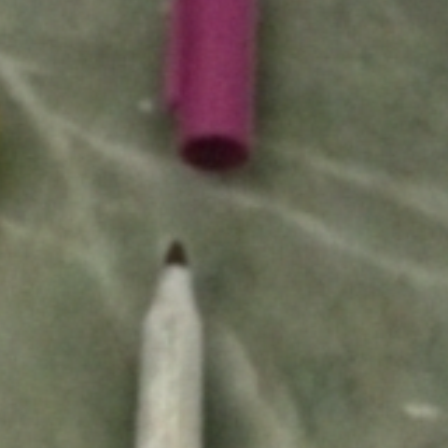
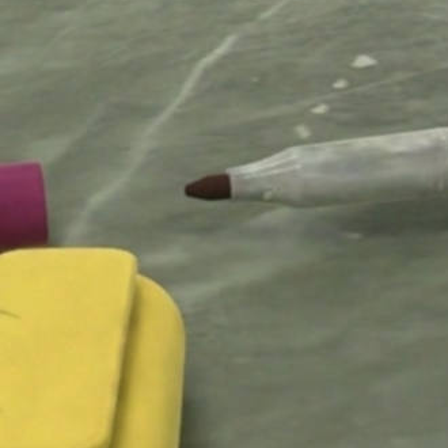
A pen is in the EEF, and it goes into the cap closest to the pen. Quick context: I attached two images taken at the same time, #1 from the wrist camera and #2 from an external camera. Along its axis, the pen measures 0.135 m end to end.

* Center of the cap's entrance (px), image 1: (214, 153)
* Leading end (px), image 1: (176, 240)
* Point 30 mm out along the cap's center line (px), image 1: (208, 323)
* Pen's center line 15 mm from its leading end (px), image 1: (172, 330)
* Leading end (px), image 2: (184, 191)
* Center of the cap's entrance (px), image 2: (43, 203)
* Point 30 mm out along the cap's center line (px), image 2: (278, 180)
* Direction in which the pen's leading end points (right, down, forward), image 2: [-0.99, 0.11, -0.01]
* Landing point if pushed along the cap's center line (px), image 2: (46, 205)
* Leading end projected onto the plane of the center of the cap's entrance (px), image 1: (180, 146)
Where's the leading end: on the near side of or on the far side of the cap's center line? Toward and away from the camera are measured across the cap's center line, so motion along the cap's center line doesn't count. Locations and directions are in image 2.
Near side
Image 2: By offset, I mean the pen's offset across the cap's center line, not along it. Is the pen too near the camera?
Yes
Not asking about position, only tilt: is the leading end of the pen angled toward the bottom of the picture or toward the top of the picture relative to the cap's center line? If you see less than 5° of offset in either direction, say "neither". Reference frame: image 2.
neither
